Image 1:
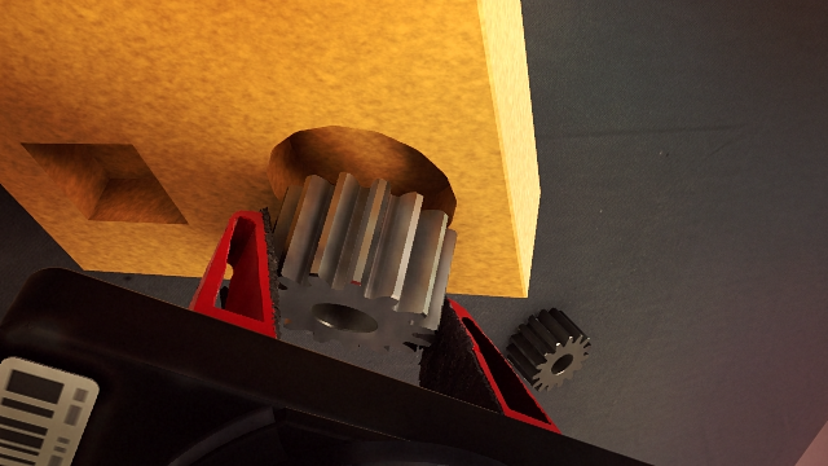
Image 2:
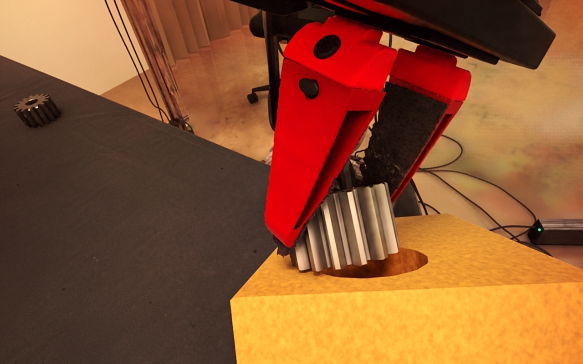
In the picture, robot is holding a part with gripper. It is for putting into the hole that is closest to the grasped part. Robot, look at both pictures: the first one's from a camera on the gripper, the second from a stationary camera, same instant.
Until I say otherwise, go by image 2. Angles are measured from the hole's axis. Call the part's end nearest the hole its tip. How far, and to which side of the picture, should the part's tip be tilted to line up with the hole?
5.7° to the left
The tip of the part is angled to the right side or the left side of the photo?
It is angled to the right side.
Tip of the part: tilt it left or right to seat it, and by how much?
Left by 5.7°
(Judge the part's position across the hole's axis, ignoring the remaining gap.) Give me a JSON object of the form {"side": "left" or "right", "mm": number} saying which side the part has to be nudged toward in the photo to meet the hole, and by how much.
{"side": "right", "mm": 8.1}
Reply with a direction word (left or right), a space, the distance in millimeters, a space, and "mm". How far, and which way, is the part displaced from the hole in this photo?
left 8.1 mm
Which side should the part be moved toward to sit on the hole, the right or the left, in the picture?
right
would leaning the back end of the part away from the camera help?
no
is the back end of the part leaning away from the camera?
yes
